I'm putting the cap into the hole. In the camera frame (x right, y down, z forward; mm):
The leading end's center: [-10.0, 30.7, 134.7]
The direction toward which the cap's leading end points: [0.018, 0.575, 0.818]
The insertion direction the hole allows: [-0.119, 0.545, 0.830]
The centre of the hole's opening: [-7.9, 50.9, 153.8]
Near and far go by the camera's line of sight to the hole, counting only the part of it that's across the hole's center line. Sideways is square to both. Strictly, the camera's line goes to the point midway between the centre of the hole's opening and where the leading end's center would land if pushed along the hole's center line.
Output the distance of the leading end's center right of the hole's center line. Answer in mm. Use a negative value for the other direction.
-6
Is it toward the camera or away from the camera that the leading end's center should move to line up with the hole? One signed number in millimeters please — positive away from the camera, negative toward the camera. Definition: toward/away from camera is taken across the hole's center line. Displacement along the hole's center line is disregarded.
-5
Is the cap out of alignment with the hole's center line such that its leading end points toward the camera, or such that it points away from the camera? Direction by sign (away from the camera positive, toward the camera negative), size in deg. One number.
0
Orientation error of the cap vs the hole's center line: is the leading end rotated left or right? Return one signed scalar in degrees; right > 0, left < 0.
8
